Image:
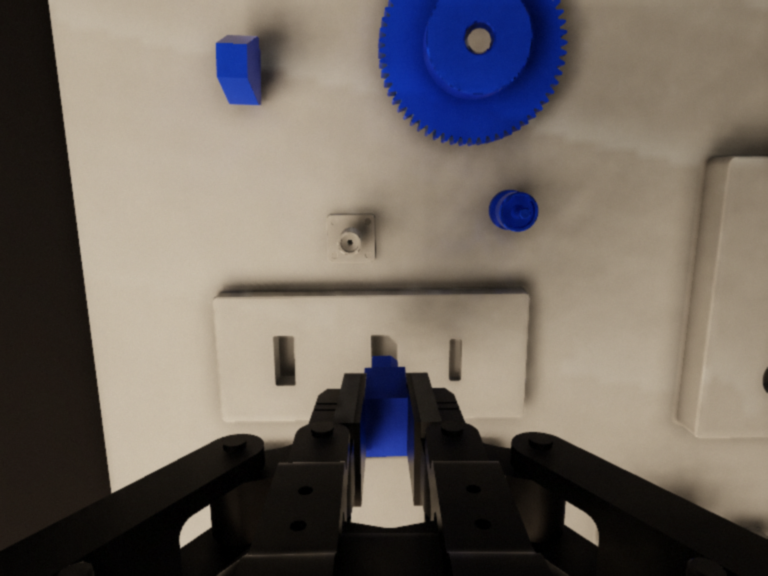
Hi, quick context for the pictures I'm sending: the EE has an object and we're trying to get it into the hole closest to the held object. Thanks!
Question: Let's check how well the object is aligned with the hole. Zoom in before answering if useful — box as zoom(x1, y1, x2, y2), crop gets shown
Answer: zoom(310, 310, 460, 460)
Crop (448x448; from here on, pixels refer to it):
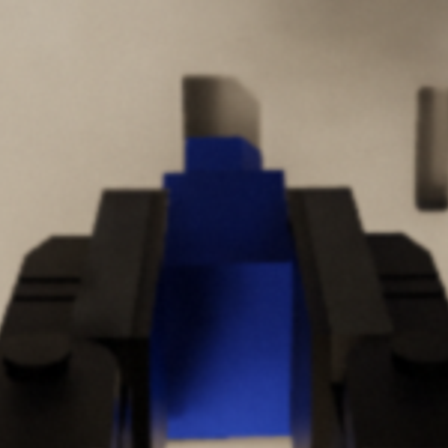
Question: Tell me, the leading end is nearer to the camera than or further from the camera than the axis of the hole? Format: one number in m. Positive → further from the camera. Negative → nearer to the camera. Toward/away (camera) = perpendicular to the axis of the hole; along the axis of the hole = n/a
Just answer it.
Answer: -0.0019
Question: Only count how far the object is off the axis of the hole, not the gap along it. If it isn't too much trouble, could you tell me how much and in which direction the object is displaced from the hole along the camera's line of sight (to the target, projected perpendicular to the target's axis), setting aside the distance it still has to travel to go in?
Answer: 1.9 mm toward the camera
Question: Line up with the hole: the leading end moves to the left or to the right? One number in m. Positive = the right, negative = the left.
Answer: 0.0002
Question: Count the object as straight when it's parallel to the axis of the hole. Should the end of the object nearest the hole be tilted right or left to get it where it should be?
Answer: left
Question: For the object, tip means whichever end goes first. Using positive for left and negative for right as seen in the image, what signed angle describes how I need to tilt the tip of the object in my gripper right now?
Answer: 1.6°
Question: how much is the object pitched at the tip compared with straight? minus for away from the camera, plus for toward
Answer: +12.6°
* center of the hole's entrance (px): (223, 147)
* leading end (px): (225, 199)
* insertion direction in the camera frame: [-0.02, -0.20, 0.98]
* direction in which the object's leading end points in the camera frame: [-0.01, -0.42, 0.91]
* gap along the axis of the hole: 0.0226 m
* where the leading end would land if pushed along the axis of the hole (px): (220, 132)
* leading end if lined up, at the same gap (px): (228, 215)
